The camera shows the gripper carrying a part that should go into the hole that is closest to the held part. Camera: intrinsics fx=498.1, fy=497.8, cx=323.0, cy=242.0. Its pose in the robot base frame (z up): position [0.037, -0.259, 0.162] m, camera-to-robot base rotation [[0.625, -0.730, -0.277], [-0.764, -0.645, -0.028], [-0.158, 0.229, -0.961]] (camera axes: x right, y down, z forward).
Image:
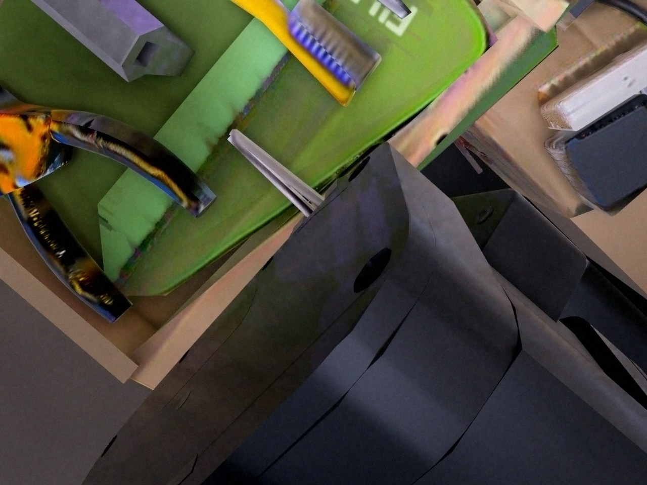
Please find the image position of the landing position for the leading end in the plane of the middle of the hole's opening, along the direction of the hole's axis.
[153, 67]

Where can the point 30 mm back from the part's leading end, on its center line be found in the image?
[298, 191]

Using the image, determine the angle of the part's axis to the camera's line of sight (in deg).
77°

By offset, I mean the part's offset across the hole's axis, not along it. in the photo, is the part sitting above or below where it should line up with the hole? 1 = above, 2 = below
2

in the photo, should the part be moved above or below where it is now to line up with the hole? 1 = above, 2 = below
1

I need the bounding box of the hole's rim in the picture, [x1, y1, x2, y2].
[132, 41, 159, 67]

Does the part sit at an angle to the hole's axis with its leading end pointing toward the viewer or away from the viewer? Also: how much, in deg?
toward, 1°

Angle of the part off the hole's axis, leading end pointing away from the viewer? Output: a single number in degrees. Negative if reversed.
-1

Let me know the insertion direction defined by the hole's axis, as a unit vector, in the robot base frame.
[0.00, 1.00, 0.00]

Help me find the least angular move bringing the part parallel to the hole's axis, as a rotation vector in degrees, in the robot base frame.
[-1, 0, 1]

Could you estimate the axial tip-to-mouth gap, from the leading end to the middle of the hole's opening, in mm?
34.4 mm

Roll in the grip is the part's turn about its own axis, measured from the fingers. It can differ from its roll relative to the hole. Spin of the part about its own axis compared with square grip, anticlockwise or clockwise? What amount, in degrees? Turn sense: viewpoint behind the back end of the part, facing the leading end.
clockwise, 5°

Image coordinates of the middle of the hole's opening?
[146, 54]

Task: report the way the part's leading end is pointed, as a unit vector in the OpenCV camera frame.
[-0.76, -0.65, -0.05]

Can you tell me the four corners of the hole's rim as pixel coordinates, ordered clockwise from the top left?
[146, 41], [159, 45], [145, 67], [132, 64]

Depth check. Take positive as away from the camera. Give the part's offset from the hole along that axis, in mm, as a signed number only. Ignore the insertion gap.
+9.6

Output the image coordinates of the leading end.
[231, 133]

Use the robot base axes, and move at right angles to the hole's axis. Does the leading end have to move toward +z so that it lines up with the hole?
yes
